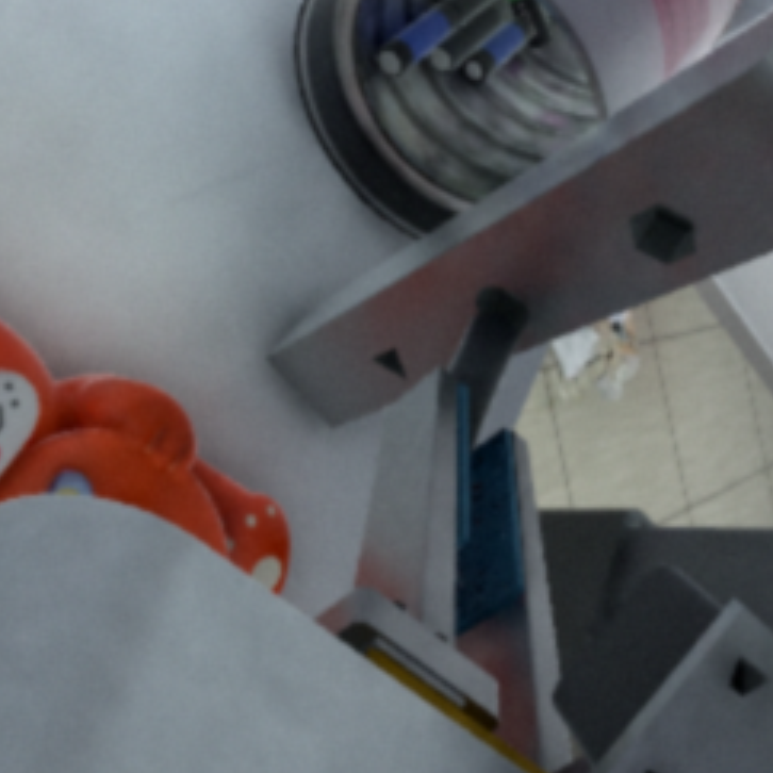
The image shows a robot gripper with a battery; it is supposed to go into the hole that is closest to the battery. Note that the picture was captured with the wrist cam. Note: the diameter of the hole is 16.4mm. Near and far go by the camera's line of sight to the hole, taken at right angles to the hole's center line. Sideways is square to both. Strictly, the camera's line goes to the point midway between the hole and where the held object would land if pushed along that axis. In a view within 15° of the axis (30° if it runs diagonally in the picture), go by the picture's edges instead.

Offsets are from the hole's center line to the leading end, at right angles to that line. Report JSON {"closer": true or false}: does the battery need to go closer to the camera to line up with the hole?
{"closer": true}
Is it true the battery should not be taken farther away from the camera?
Yes
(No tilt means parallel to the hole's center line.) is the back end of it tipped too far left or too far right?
right
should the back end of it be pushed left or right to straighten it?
left
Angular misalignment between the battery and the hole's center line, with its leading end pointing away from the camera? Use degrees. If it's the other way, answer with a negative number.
-1
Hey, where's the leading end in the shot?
[497, 325]
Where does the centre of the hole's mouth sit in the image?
[502, 310]
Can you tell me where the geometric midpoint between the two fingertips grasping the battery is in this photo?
[456, 428]
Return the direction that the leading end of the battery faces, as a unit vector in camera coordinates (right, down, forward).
[0.35, -0.69, 0.63]
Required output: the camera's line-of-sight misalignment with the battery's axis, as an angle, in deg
52
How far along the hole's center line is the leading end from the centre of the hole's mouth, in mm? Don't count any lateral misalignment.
0.5 mm
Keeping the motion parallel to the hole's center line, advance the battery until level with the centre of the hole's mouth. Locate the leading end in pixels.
[498, 323]
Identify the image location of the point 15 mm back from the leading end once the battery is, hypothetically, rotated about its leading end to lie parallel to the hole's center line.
[471, 360]
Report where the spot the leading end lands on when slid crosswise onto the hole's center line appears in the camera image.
[501, 311]
